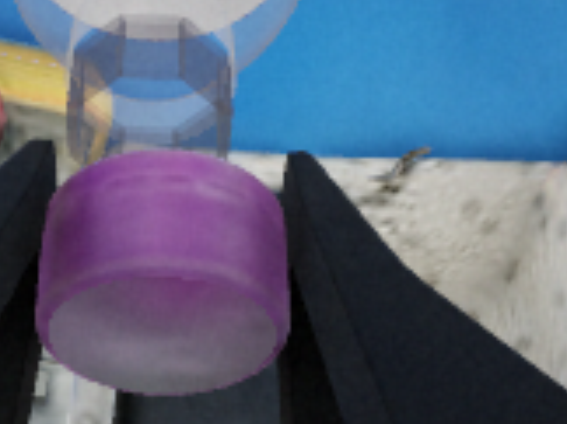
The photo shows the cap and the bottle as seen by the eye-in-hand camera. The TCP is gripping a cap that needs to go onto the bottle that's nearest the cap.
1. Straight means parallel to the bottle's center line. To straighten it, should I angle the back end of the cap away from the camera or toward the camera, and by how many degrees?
Toward the camera, 3 degrees
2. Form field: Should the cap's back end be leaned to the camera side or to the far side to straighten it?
The back end should be leaned 3° to the camera side.
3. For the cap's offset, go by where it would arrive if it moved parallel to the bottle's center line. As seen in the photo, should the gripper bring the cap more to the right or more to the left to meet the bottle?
It should bring it more to the left.
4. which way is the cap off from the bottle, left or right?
right
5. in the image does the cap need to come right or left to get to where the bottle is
left
